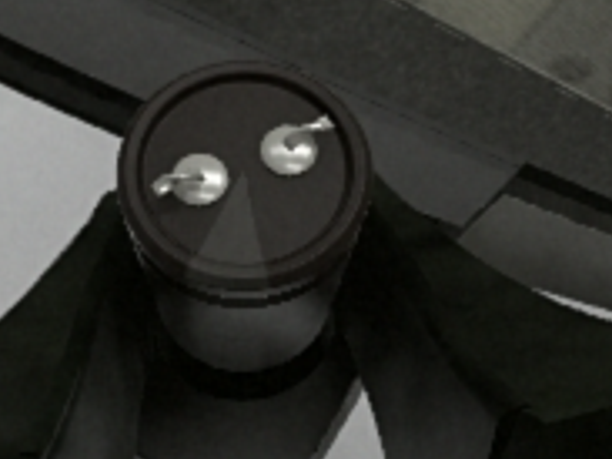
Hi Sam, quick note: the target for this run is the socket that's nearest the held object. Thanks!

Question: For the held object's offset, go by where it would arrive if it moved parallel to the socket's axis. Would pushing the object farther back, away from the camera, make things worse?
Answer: Yes
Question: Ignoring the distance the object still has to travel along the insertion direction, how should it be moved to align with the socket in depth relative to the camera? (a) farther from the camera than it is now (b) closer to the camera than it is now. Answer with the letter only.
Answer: b
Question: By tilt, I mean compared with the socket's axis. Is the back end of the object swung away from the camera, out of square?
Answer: No
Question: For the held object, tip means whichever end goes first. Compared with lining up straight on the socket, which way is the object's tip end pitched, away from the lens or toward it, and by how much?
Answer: Away from the lens, 9°
